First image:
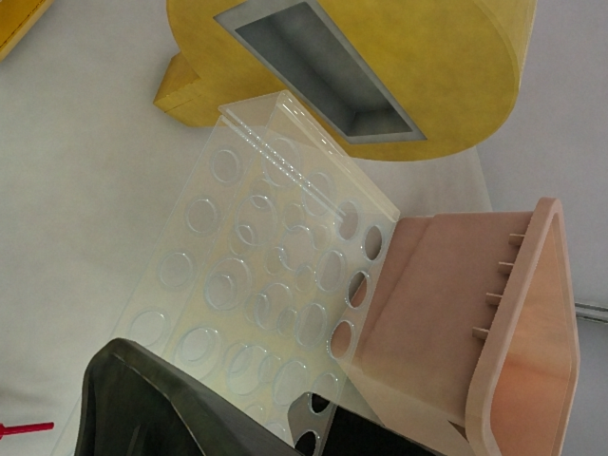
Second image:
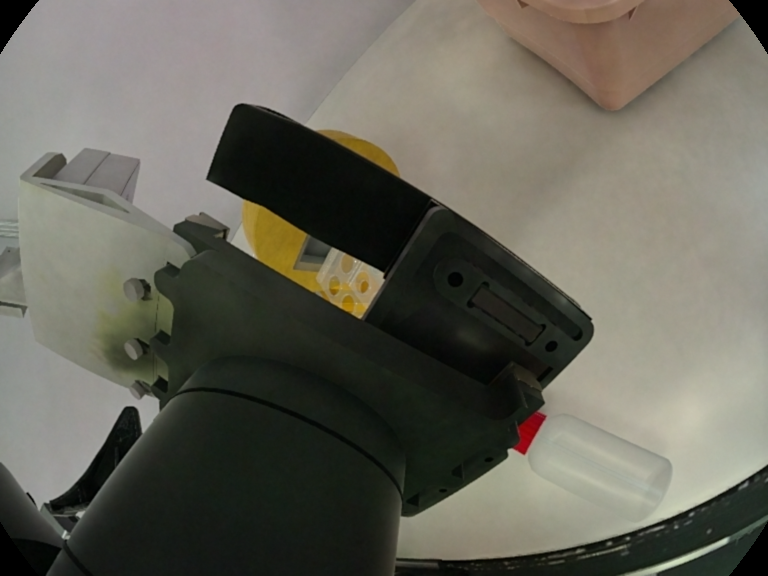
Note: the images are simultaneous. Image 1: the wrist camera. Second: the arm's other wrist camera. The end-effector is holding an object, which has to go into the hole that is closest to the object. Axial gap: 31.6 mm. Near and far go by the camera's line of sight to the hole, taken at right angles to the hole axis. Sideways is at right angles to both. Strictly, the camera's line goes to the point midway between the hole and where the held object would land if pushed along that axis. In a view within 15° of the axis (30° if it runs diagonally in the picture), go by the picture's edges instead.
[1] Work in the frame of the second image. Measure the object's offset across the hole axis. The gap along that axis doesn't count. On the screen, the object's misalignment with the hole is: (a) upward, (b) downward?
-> (a) upward
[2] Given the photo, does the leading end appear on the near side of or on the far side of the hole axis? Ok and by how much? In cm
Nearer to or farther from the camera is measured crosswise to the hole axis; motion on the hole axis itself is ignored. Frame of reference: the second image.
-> Near side, 0.36 cm
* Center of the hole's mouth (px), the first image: (331, 85)
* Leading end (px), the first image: (318, 162)
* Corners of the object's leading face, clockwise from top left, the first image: (218, 104), (287, 87), (401, 211), (336, 208)
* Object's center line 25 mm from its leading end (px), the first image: (293, 223)
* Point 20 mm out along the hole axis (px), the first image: (316, 131)
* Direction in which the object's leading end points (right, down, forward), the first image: [0.35, -0.89, 0.28]
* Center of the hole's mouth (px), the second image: (336, 222)
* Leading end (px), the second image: (357, 238)
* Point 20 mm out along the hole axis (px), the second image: (350, 234)
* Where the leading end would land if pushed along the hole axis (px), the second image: (335, 218)
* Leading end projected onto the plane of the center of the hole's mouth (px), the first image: (341, 88)
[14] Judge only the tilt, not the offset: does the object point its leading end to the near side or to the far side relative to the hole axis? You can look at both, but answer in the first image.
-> Far side
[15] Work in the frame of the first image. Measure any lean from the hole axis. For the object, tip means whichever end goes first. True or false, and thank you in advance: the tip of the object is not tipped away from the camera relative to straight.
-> False
